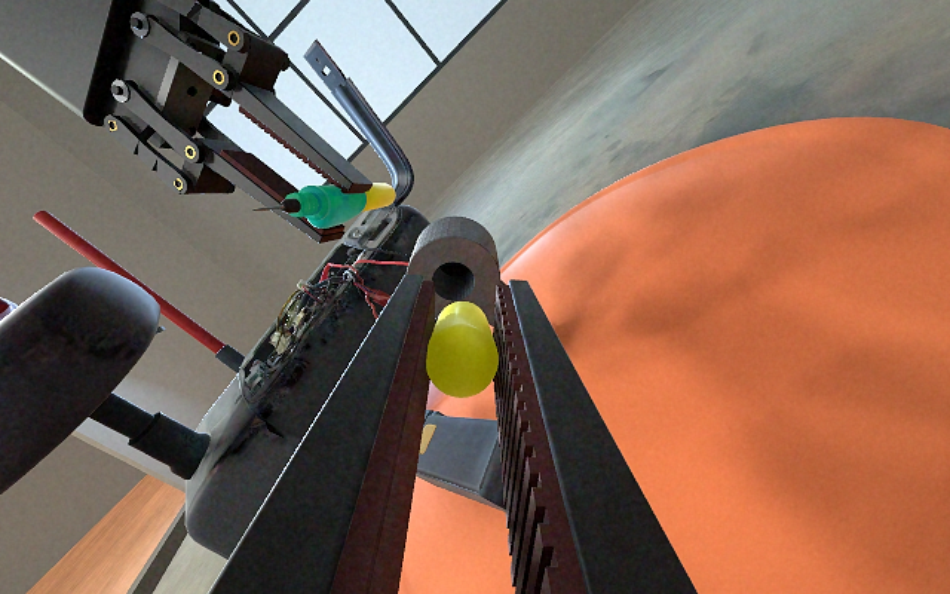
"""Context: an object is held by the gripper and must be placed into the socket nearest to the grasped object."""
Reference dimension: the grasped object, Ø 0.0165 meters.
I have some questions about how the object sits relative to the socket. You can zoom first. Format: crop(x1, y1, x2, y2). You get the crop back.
crop(300, 130, 690, 520)
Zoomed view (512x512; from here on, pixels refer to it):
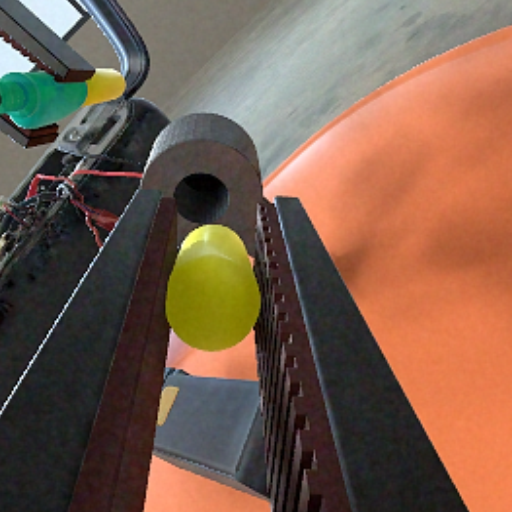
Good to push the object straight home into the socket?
Not yet. Tilt the object's back end 23° away from the viewer, pivoting on its leading end. Move the object 4 mm to the left and 4 mm away from the viewer. Then push it straight in.
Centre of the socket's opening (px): [201, 199]
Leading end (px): [213, 257]
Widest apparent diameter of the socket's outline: 57 px
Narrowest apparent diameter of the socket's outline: 51 px
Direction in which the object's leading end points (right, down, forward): [-0.03, -0.08, 1.00]
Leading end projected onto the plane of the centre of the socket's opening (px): [216, 187]
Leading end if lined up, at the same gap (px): [194, 271]
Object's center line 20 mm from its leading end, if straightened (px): [210, 308]
